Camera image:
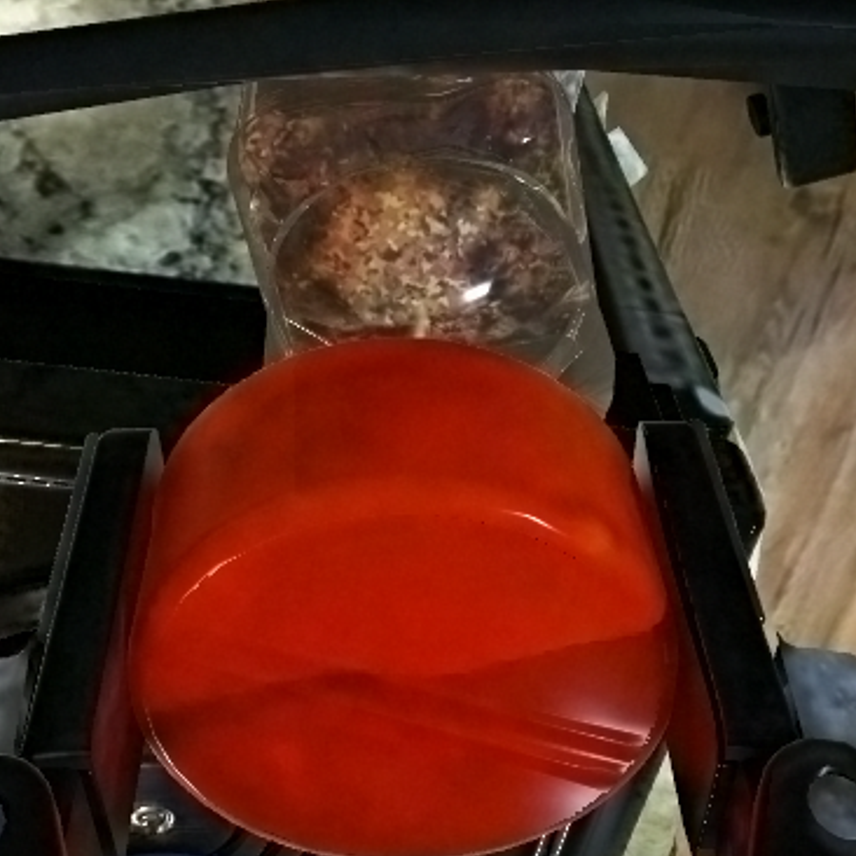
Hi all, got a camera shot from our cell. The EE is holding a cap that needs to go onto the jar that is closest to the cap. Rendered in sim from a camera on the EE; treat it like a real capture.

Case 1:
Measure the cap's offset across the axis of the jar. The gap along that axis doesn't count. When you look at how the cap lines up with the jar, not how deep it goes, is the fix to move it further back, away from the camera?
Yes
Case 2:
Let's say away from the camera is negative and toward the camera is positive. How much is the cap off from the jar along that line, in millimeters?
+5.7 mm
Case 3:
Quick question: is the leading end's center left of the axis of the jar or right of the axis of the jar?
left
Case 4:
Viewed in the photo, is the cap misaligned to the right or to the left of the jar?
Left
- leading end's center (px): (398, 531)
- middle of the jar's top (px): (438, 388)
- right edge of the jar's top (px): (617, 374)
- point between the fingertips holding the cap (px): (393, 456)
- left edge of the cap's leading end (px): (155, 547)
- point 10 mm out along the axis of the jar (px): (443, 437)
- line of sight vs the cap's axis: 47 deg
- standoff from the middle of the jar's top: 31.0 mm
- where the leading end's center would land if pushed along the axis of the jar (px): (389, 360)
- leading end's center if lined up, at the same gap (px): (457, 562)
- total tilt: 1 deg
